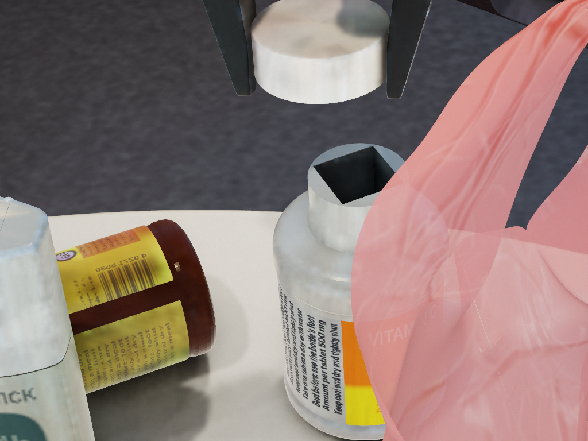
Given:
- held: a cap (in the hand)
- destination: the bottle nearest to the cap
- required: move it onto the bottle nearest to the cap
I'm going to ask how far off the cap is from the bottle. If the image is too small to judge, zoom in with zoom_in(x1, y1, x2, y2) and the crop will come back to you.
zoom_in(190, 0, 500, 310)
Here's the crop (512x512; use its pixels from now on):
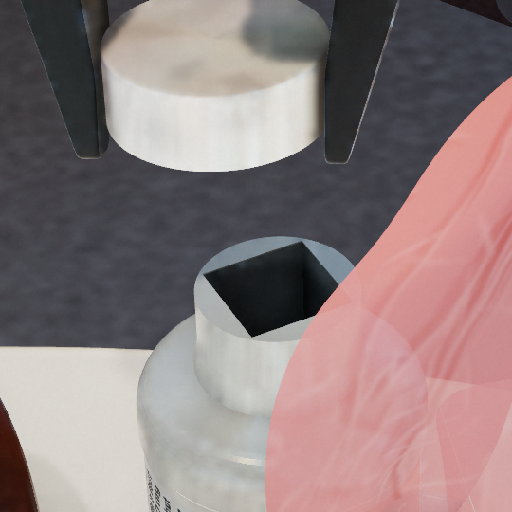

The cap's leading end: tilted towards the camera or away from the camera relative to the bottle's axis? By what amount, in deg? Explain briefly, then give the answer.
Leading end at [219, 112]
10 mm back along its center line: [216, 61]
If it were straight, that would be at [216, 64]
The difference has a component of 2.8 px away from the camera
At about 3.28 px/mm, that's 2.8 / 3.28 = 0.9 mm
Its top leans asin(0.9 / 10) = 5° that way, so its leading end points towards the camera
So: 5° towards

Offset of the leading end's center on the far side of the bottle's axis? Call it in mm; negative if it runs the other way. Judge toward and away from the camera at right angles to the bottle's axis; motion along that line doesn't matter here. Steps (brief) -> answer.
Leading end at [219, 112], bottle at [277, 287]
Gap along the axis ≈ 42.5 mm
Pushed straight on, it lands at [229, 300]
Its miss has a component of 9.9 px towards the camera
Scale that way ≈ 3.41 px/mm
Offset = 9.9 / 3.41 = 2.9 mm
So: -2.9

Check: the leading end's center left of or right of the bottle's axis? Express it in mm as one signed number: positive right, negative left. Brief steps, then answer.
Leading end at [219, 112], bottle at [277, 287]
Gap along the axis ≈ 42.5 mm
Pushed straight on, it lands at [229, 300]
Its miss has a component of 48.7 px left
Scale that way ≈ 5.38 px/mm
Offset = 48.7 / 5.38 = 9.1 mm
So: -9.1
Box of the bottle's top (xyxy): [195, 237, 359, 341]
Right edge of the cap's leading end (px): [332, 106]
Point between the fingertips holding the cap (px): [227, 155]
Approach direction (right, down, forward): [0.06, 0.75, 0.65]
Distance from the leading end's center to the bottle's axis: 9.5 mm
